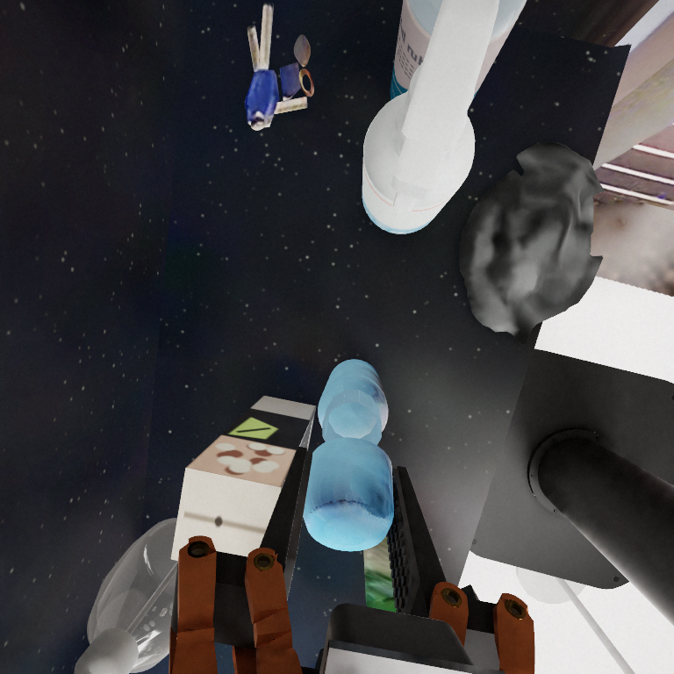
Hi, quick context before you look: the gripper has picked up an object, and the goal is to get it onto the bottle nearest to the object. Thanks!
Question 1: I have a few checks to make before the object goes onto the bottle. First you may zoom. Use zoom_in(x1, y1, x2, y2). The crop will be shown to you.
zoom_in(240, 340, 460, 560)
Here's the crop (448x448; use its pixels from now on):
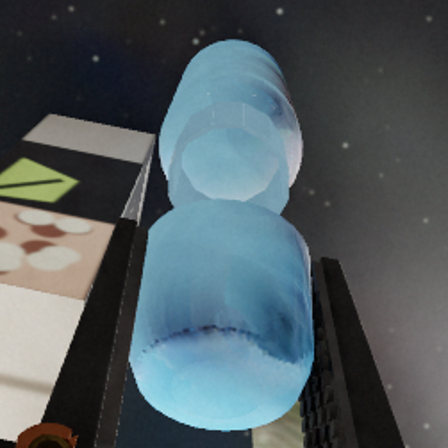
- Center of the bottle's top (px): (228, 183)
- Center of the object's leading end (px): (225, 261)
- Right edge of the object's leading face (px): (309, 267)
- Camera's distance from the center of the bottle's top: 22.3 cm
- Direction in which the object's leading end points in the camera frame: [0.08, -0.50, 0.86]
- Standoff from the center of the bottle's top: 30.6 mm
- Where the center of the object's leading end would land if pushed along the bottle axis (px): (227, 215)
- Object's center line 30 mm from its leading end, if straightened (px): (222, 322)
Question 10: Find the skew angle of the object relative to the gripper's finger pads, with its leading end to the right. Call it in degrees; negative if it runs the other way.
0
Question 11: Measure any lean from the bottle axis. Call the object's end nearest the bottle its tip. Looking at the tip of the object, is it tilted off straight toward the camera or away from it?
Toward
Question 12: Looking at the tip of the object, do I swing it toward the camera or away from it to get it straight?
Away
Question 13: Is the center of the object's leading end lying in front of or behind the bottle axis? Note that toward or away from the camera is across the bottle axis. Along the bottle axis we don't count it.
Behind
